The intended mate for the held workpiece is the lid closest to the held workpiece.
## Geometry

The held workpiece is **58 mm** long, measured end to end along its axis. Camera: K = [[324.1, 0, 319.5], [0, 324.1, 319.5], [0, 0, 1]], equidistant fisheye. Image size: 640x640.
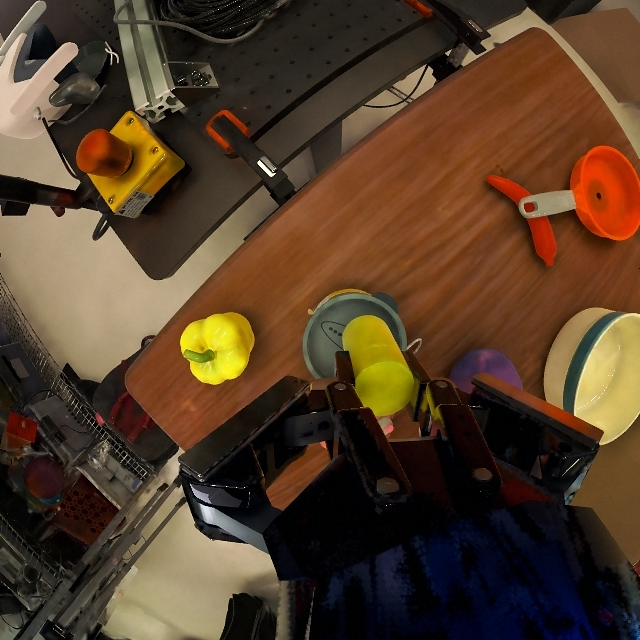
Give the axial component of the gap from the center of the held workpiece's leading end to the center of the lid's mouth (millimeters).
3 mm

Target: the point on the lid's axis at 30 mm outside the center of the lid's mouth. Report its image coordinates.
(359, 361)

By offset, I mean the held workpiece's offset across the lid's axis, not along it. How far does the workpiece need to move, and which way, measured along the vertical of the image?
7 mm toward the bottom

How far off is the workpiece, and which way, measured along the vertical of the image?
7 mm toward the top

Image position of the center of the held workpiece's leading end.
(366, 337)

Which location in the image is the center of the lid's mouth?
(355, 346)

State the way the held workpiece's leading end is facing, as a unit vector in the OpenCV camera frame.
[0.00, -0.36, 0.93]

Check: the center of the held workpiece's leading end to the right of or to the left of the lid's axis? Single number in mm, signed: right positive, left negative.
6

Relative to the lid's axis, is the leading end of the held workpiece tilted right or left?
Left

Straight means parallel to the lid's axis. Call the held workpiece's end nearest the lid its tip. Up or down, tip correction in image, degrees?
Down 11°

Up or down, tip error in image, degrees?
Up 11°

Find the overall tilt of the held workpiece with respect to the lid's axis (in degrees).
11°
